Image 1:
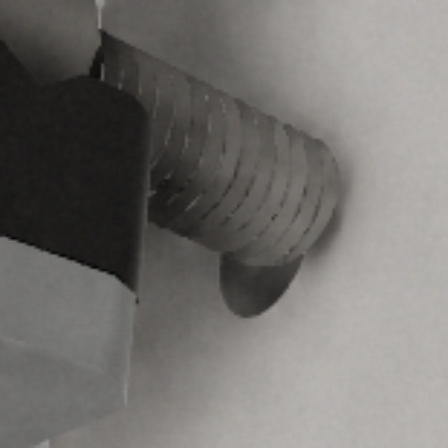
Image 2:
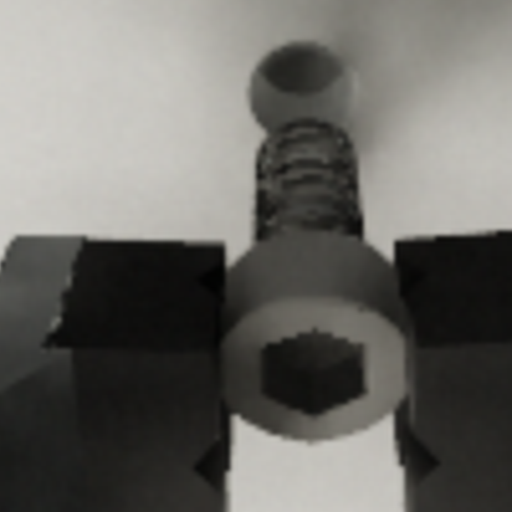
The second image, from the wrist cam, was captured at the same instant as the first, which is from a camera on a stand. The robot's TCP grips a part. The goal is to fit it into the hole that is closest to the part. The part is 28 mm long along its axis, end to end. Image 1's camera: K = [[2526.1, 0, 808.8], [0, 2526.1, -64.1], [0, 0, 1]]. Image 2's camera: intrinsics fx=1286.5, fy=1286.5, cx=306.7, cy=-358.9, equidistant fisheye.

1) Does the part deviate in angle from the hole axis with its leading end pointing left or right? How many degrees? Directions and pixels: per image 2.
0 degrees
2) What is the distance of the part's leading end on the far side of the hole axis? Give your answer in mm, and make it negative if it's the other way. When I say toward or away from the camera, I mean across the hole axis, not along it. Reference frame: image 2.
5.1
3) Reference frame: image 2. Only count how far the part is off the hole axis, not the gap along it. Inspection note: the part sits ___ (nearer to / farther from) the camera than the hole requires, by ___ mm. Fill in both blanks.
Farther from, 5.1 mm
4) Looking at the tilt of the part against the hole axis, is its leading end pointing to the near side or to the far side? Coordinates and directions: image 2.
Near side
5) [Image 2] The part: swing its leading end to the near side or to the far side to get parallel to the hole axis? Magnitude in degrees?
Far side, 10 degrees
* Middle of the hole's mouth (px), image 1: (263, 242)
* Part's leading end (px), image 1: (285, 203)
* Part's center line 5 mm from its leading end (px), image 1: (223, 174)
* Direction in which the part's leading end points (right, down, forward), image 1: [0.55, 0.41, 0.72]
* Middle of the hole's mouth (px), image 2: (303, 93)
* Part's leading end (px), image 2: (305, 158)
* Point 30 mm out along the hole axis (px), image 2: (308, 238)
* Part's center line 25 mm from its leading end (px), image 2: (312, 343)
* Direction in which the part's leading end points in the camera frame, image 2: [-0.02, -0.13, 0.99]
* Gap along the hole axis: 2.2 mm
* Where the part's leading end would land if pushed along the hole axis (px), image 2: (305, 149)
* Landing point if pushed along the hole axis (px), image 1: (315, 214)
